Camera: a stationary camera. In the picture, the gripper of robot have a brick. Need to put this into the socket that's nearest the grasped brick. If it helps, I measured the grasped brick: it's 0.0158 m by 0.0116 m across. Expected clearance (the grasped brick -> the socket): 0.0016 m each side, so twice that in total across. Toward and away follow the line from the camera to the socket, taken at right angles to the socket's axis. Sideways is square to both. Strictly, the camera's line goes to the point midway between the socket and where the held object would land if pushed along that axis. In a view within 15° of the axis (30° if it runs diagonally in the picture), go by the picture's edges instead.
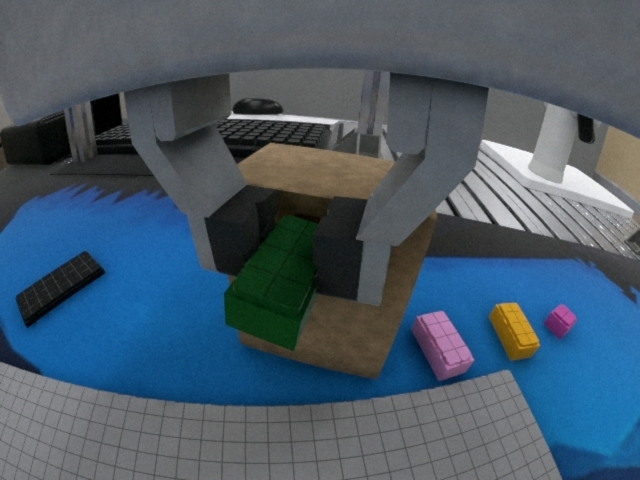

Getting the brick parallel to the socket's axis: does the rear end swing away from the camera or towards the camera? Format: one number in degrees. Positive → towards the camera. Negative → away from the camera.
0
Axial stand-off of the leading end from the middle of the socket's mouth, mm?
3 mm
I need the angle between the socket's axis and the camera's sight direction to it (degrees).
36 deg
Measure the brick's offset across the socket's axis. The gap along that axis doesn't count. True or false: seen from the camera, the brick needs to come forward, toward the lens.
False
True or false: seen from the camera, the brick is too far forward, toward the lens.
True
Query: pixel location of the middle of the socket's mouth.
[305, 237]
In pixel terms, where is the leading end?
[307, 236]
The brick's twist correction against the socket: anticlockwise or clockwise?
The twist correction is anticlockwise.
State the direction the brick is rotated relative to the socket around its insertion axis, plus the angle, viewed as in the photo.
clockwise, 7°
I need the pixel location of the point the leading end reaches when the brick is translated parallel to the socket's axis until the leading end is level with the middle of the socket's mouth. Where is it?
[311, 230]
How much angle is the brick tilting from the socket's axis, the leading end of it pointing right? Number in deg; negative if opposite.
1
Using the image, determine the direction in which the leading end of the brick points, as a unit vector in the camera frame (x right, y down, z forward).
[0.26, -0.52, 0.81]
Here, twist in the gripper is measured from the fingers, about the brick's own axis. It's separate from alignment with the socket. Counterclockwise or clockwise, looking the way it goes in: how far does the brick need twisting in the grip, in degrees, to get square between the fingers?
counterclockwise, 11 degrees
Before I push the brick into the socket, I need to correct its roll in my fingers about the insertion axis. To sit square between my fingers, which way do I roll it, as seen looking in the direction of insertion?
Counterclockwise
